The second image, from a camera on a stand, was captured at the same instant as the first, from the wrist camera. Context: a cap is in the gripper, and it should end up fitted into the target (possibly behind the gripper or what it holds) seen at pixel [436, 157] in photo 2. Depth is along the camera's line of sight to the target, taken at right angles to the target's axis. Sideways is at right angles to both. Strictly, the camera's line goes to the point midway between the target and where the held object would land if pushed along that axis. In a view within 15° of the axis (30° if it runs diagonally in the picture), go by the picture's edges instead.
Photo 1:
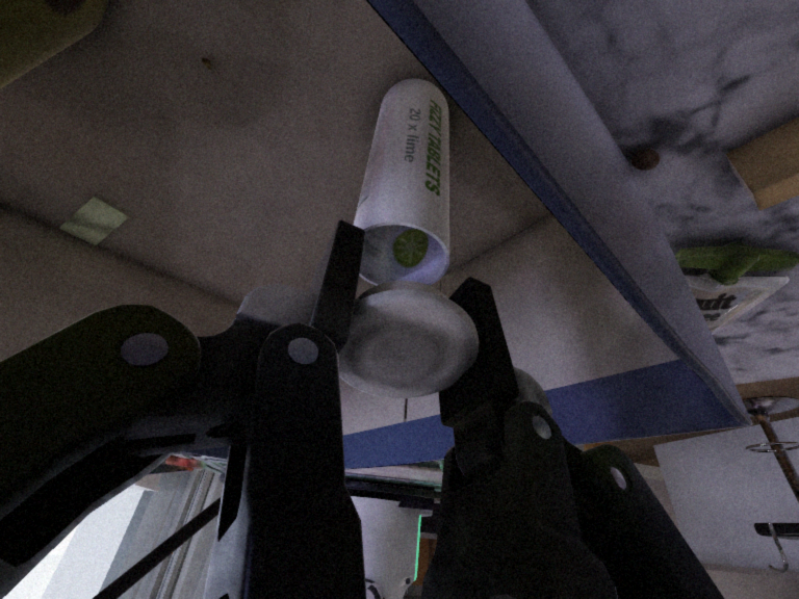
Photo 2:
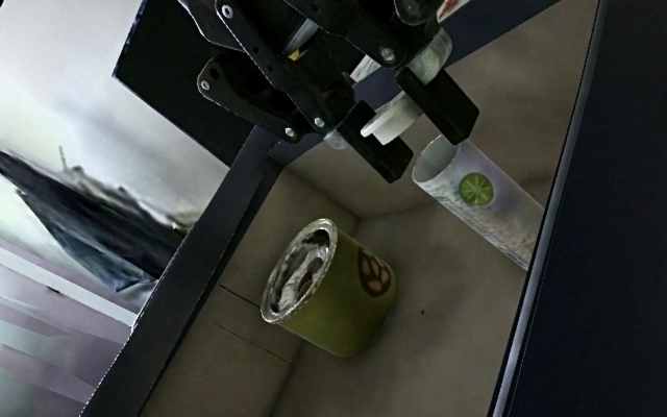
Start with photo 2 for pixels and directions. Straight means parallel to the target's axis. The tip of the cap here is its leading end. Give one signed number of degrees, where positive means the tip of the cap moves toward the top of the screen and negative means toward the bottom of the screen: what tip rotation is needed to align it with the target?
9
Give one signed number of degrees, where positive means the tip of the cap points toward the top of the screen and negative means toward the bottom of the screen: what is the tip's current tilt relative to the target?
-9
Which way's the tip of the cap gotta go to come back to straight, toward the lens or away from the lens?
Away
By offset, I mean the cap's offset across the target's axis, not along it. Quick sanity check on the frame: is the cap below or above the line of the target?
Above
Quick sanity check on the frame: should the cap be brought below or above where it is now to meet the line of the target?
Below
